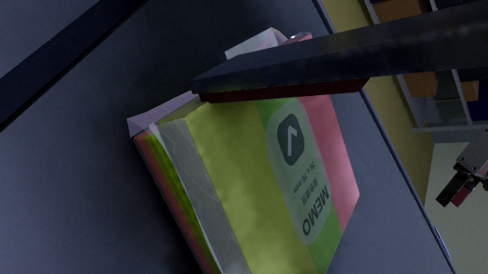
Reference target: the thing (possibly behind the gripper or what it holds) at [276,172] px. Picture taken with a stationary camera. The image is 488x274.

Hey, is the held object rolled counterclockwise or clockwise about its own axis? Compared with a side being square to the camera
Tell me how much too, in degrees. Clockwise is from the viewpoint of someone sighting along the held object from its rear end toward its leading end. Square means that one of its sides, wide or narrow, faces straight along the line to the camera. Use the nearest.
counterclockwise, 32°
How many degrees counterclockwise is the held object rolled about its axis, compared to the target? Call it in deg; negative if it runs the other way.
-2
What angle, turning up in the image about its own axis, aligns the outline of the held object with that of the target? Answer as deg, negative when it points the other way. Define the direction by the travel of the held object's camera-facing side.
-2
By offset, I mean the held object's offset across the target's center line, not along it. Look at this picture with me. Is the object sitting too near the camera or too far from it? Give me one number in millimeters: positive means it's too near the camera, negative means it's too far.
+7.1 mm
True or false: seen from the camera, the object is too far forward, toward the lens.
True
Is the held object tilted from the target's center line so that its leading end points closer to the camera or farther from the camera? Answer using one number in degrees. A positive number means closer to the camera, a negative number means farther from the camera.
5
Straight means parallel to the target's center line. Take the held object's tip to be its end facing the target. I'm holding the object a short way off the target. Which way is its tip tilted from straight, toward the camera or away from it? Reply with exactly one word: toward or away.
toward
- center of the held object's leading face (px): (277, 172)
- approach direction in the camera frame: [-0.83, 0.10, 0.55]
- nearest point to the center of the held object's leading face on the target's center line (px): (289, 172)
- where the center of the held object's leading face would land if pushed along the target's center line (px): (263, 172)
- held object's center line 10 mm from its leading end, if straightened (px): (301, 172)
